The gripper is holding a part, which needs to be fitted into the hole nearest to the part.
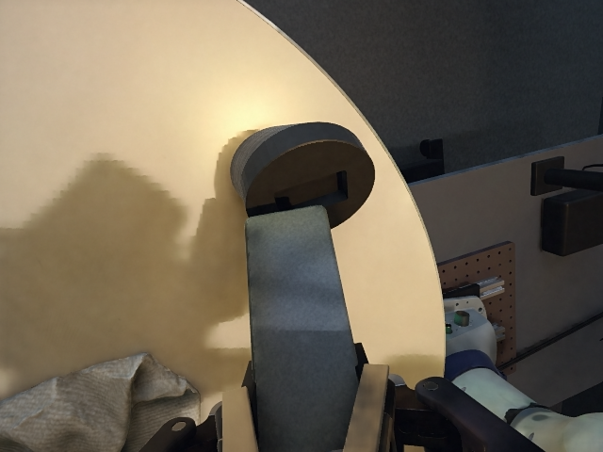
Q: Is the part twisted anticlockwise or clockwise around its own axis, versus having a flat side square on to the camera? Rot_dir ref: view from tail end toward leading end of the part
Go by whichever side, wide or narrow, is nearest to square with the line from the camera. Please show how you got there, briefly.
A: Across its leading end, its midline runs from [252, 228] to [323, 215]
Square to the camera, that would run from [251, 226] to [323, 217]
So it's rolled about 4° anticlockwise
=> Anticlockwise

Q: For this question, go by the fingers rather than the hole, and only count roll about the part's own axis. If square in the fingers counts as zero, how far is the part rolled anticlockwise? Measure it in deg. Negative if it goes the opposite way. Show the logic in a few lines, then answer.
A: Across its leading end, its midline runs from [252, 228] to [323, 215]
Square in the fingers, that would run from [252, 228] to [323, 215]
So it's rolled about 0°
=> 0

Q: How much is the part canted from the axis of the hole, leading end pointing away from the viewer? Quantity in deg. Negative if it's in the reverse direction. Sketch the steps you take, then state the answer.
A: If it were straight, the part would be seen about 52° from end-on
It's seen about 56° from end-on
Its tail end leans 56 - 52 = 4° away from the viewer, so its leading end points toward the viewer
=> -4

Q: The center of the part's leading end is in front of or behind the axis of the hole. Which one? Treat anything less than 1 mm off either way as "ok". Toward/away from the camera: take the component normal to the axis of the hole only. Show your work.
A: Leading end at [287, 221], hole at [312, 196]
Gap along the axis ≈ 22.4 mm
Pushed straight in, it lands at [279, 197]
Its miss has a component of 11.2 px toward the viewer
Scale that way ≈ 0.98 px/mm
Offset = 11.2 / 0.98 = 11.4 mm
=> In front

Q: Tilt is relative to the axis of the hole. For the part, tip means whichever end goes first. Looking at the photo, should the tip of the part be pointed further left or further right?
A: It should be pointed further left.

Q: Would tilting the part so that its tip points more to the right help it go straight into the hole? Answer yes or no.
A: no

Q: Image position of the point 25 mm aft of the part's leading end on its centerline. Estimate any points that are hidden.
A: [292, 256]

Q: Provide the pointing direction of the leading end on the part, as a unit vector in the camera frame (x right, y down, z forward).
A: [-0.13, -0.83, 0.54]
